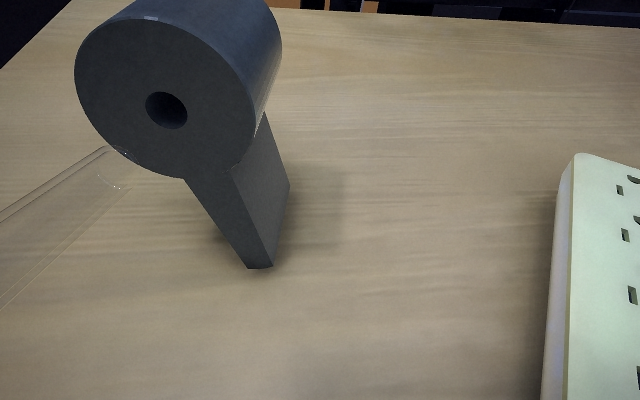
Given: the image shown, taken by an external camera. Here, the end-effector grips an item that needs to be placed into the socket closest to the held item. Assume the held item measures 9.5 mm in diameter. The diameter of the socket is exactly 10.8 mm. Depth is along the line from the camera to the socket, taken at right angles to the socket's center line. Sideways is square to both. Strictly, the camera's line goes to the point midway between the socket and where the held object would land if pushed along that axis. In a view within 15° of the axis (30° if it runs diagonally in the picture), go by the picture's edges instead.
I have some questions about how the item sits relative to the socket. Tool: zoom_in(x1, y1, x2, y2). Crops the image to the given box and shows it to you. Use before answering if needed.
zoom_in(0, 0, 320, 320)
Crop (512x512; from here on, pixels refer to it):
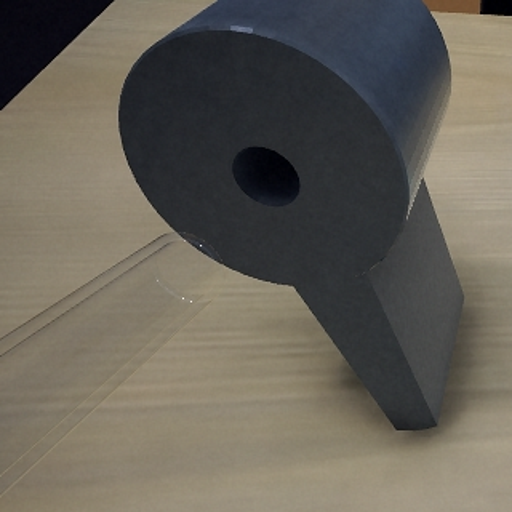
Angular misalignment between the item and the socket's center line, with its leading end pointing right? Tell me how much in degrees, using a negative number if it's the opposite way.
+9
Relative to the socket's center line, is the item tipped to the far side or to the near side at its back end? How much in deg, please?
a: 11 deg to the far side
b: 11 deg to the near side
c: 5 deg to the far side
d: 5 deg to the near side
b
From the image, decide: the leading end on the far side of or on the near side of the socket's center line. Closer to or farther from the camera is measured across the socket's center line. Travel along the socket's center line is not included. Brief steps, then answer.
Leading end at (188, 267), socket at (266, 177)
Gap along the axis ≈ 28.4 mm
Pushed straight in, it lands at (272, 157)
Its miss has a component of 19.8 px to the near side
Scale that way ≈ 4.99 px/mm
Offset = 19.8 / 4.99 = 4.0 mm
Answer: Near side
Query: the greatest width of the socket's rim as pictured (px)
73
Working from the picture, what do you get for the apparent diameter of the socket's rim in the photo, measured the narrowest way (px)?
52
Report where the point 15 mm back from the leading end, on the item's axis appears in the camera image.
(113, 325)
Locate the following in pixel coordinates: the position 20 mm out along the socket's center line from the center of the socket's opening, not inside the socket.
(212, 250)
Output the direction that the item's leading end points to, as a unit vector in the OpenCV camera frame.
[0.06, -0.47, 0.88]
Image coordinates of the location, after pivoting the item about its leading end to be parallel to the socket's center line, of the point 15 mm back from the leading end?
(123, 354)
